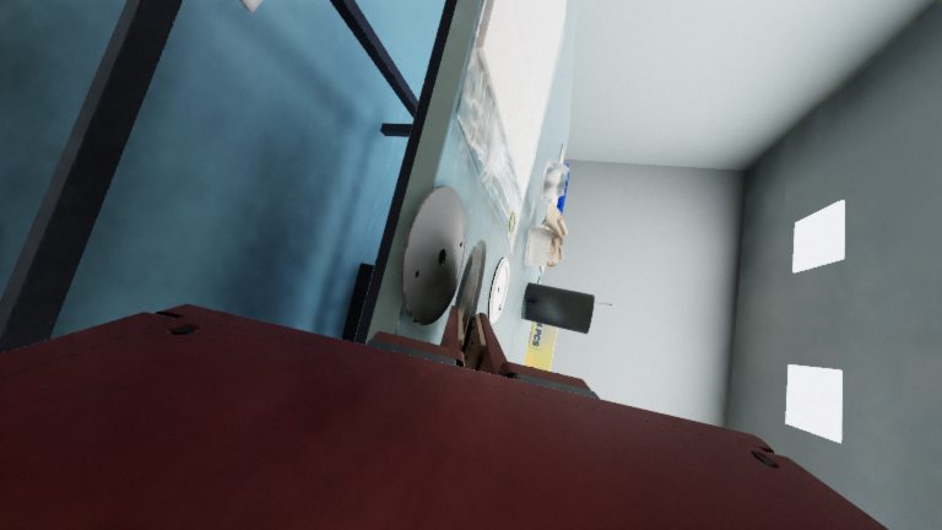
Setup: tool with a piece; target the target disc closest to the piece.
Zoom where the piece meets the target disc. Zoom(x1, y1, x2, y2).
zoom(250, 70, 710, 530)
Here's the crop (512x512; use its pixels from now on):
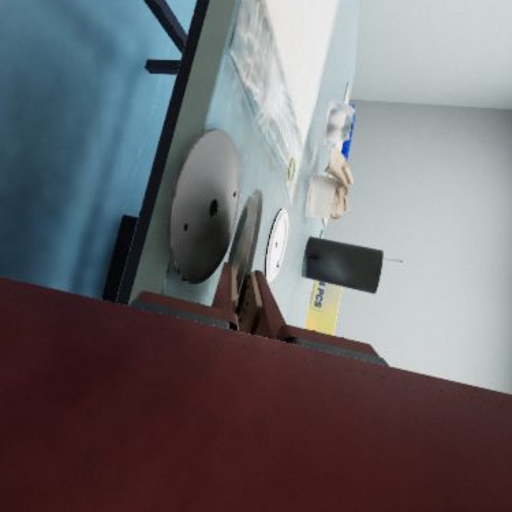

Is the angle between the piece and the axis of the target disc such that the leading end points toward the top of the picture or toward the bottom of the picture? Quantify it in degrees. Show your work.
Leading end at [231, 266]
10 mm back along its center line: [247, 270]
If it were straight, that would be at [247, 270]
The difference has a component of 0.7 px toward the bottom of the picture
At about 1.76 px/mm, that's 0.7 / 1.76 = 0.4 mm
Its back end leans asin(0.4 / 10) = 2° that way, so its leading end points toward the top of the picture
So: Up, 2°

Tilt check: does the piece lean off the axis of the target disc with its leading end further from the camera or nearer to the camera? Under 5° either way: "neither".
Nearer

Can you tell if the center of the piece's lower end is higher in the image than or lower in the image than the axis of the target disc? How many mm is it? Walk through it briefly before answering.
Leading end at [231, 266], target disc at [214, 208]
Gap along the axis ≈ 19.7 mm
Pushed straight on, it lands at [200, 259]
Its miss has a component of 52.6 px toward the bottom of the picture
Scale that way ≈ 1.66 px/mm
Offset = 52.6 / 1.66 = 31.7 mm
So: Lower, 31.7 mm

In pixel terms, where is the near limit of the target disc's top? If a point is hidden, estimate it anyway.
[176, 192]

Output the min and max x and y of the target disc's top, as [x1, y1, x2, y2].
[172, 129, 241, 284]

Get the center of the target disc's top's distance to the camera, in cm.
20.3 cm

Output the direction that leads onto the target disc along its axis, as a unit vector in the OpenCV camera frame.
[-0.94, -0.17, 0.31]

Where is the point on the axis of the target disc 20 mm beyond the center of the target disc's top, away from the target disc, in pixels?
[244, 214]

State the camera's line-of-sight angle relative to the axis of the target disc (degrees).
66°
